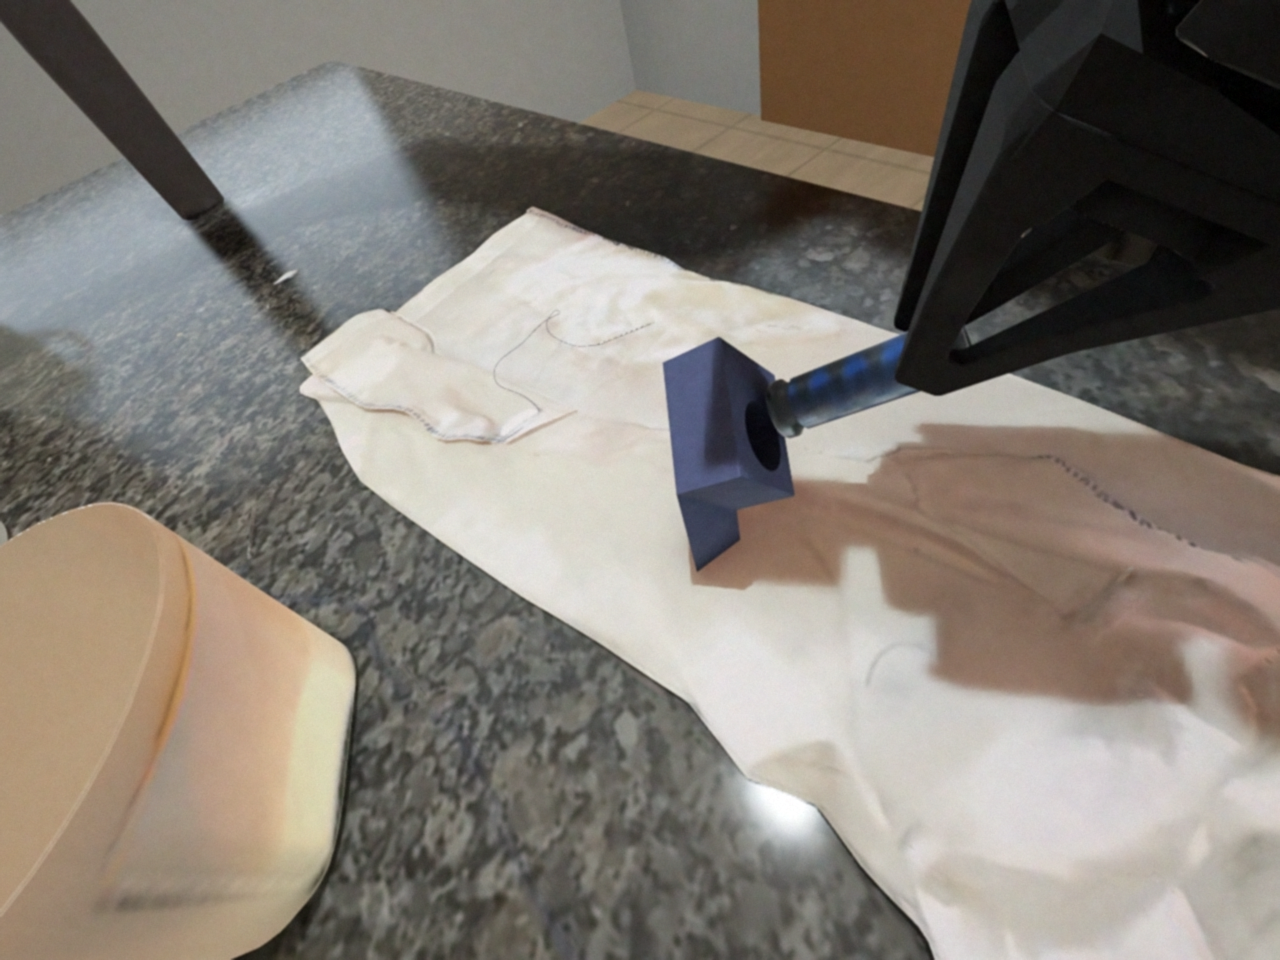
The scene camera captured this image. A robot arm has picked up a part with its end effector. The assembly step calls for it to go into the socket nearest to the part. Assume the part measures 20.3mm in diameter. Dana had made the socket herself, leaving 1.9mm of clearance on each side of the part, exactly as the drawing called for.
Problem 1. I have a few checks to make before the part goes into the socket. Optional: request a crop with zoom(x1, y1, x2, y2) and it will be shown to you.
zoom(630, 230, 1000, 600)
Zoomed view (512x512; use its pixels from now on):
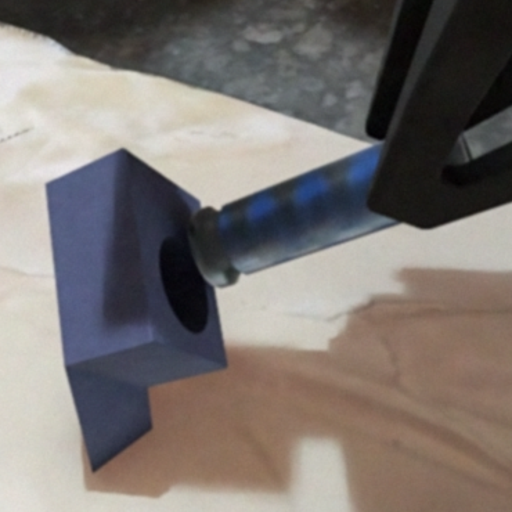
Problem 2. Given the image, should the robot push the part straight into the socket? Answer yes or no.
No. Move the part 6 mm down in the image and 13 mm toward the camera. Then guide it straight in.
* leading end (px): (206, 250)
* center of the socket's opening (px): (184, 284)
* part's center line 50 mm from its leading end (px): (424, 170)
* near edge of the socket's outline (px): (164, 292)
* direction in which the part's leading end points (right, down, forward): [-0.76, 0.26, 0.59]
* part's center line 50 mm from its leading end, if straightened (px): (426, 175)
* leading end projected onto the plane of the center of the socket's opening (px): (196, 254)
